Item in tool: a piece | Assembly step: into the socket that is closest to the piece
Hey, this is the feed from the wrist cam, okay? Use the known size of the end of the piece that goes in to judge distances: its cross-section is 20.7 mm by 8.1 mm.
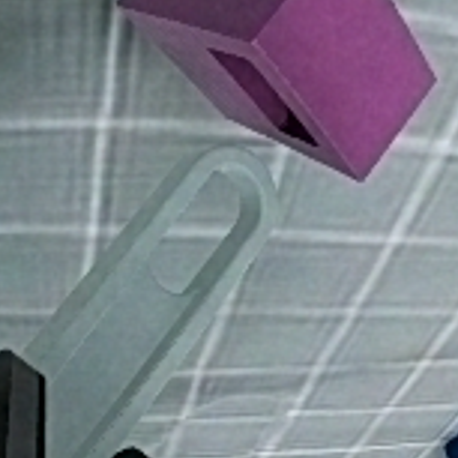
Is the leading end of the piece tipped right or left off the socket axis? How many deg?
left, 1°

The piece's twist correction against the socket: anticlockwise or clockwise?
The twist correction is clockwise.

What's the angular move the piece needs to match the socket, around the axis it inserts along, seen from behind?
14 degrees clockwise

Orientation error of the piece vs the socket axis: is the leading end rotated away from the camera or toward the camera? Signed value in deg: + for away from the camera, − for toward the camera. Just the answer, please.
13

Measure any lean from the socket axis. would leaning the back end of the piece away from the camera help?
yes

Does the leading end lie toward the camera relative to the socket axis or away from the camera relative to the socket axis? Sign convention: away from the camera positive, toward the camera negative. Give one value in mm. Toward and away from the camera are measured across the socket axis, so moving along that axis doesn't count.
6.3
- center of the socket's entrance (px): [265, 98]
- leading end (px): [253, 161]
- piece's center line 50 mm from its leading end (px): [80, 388]
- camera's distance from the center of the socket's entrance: 13.1 cm
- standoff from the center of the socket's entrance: 9.0 mm
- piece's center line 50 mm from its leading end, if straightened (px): [80, 381]
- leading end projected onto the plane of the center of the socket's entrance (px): [283, 123]
